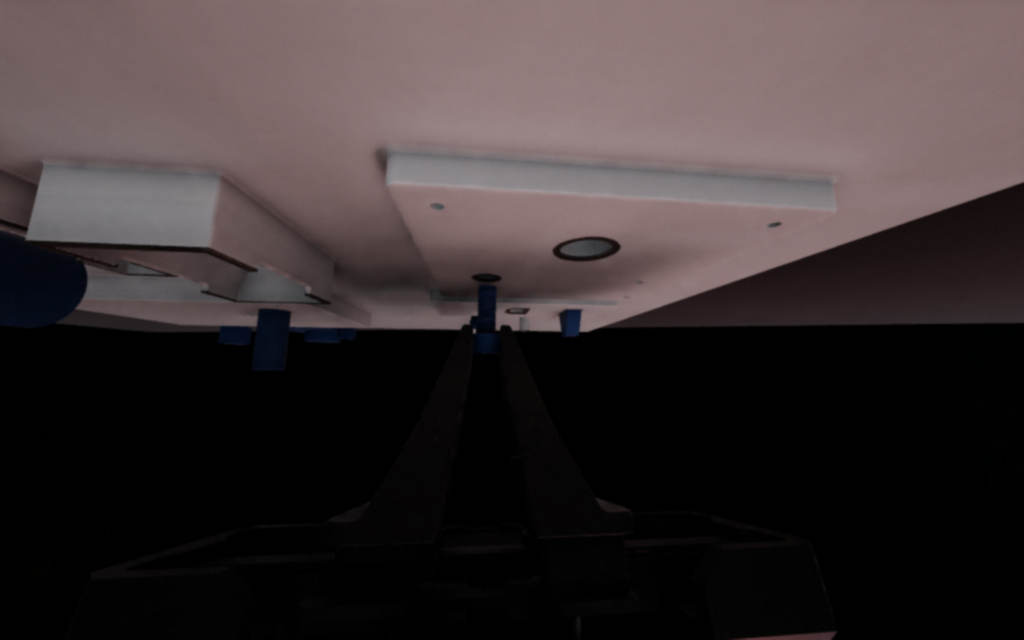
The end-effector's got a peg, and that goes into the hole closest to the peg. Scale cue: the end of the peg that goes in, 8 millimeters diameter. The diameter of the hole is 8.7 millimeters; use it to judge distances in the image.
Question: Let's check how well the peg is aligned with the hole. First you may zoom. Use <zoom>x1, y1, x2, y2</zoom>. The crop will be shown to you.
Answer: <zoom>440, 250, 550, 360</zoom>
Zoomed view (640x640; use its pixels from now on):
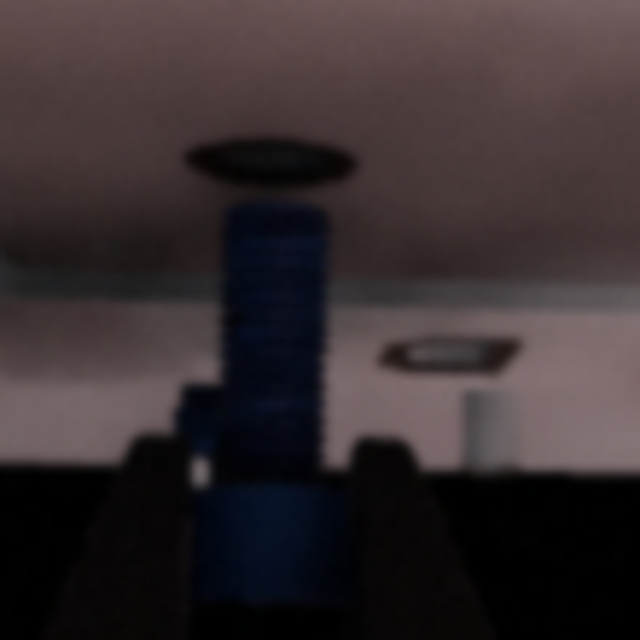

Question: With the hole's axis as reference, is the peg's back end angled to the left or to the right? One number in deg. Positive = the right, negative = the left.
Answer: 0
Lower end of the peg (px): [276, 214]
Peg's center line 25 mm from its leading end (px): [268, 557]
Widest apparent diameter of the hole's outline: 116 px
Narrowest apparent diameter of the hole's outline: 32 px
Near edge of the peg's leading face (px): [277, 201]
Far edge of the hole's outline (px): [272, 179]
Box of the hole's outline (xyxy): [213, 147, 329, 179]
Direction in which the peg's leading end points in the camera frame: [0.01, -0.99, 0.12]
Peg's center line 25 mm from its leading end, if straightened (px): [270, 557]
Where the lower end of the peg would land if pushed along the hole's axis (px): [277, 152]
